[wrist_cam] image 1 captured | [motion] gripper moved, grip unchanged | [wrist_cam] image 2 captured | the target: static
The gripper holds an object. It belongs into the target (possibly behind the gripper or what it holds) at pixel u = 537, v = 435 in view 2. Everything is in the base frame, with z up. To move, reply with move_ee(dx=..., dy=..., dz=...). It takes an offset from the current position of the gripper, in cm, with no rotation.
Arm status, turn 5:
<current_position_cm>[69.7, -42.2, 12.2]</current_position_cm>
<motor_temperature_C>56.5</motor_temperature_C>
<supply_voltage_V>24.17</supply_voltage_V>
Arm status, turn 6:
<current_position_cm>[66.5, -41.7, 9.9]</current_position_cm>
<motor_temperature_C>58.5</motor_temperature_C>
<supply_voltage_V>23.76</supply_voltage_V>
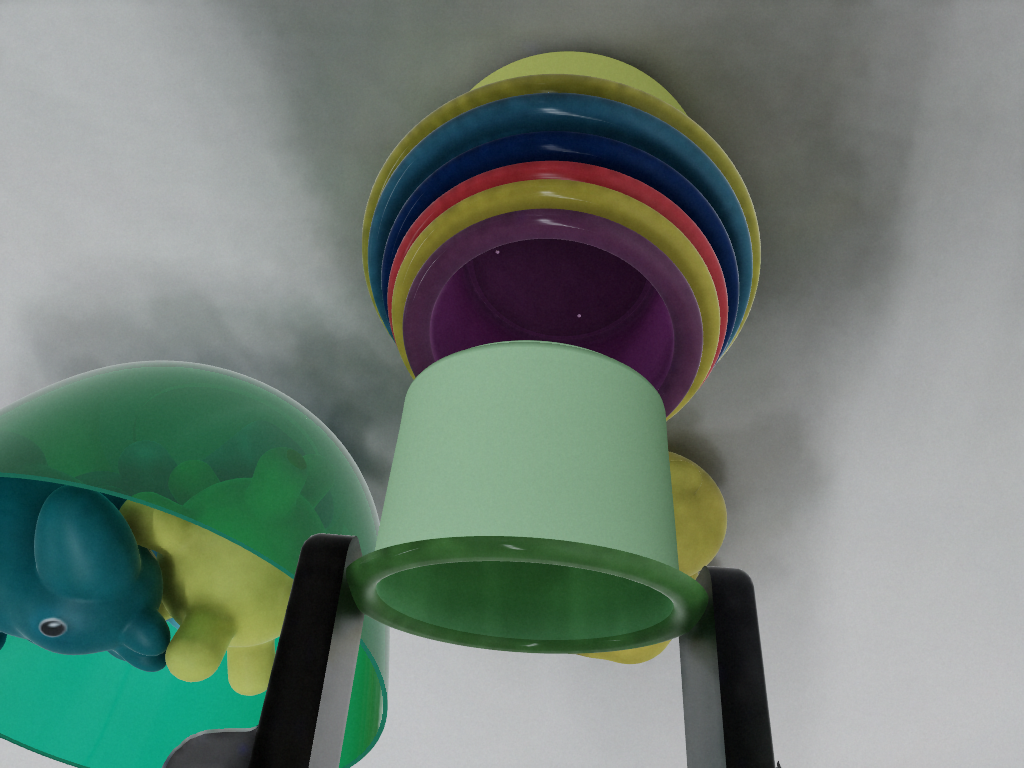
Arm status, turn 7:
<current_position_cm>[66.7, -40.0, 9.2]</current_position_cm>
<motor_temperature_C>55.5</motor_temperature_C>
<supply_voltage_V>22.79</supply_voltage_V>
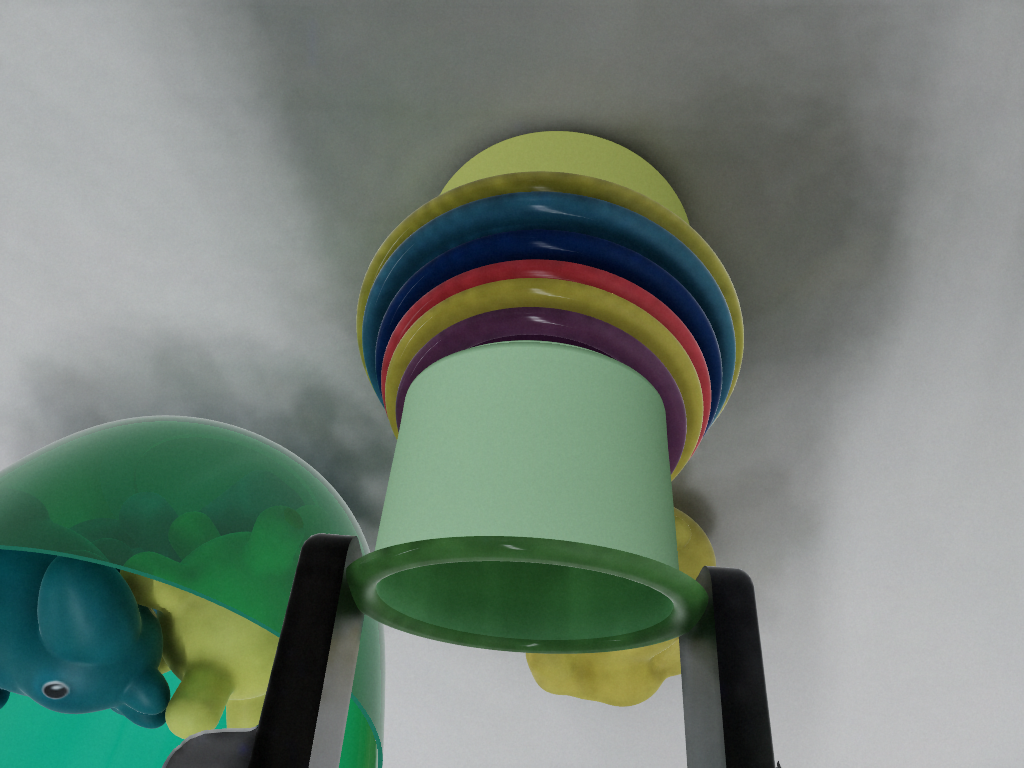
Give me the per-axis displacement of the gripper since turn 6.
[0.2, 1.7, -0.7]
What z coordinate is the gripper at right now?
9.2 cm
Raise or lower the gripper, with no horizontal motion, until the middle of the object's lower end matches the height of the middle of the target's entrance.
move_ee(dx=0.0, dy=0.0, dz=-1.3)
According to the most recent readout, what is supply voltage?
22.79 V
